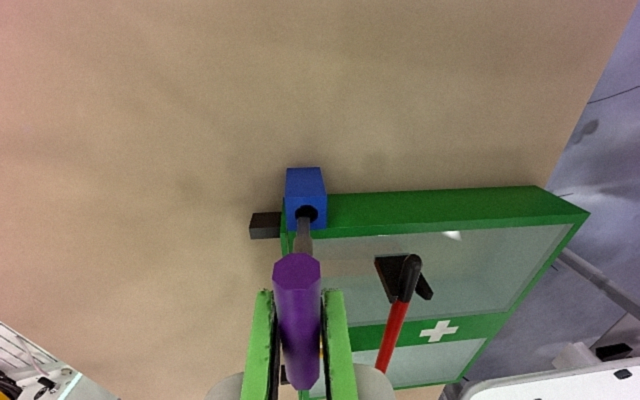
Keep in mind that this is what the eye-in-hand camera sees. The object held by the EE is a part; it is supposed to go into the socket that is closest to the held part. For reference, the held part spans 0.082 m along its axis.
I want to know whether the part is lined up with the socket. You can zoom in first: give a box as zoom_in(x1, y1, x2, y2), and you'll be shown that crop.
zoom_in(250, 180, 350, 280)
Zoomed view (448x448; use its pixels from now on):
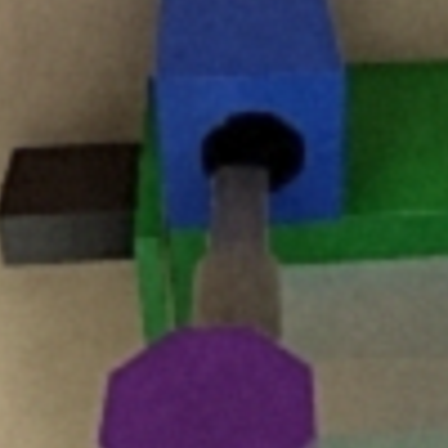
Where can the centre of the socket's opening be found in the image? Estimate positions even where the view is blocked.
[252, 155]
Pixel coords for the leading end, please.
[241, 179]
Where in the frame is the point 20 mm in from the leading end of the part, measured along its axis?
[238, 266]
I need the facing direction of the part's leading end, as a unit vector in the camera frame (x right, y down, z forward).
[-0.05, -0.51, 0.86]
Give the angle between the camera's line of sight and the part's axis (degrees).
35.7
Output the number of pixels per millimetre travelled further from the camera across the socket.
5.4
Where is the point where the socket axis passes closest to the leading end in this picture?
[253, 164]
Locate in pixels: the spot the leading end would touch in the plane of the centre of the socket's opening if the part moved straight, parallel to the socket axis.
[240, 170]
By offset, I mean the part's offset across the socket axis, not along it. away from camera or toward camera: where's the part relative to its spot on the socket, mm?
away from camera, 2.7 mm
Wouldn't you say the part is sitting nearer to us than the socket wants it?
No
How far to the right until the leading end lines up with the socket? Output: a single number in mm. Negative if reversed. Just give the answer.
2.0
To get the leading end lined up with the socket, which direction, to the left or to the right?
right
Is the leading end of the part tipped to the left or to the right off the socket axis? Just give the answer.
right
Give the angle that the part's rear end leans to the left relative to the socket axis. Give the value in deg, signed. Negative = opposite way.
2.9
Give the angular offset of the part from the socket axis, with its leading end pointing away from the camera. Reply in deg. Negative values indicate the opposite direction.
1.1
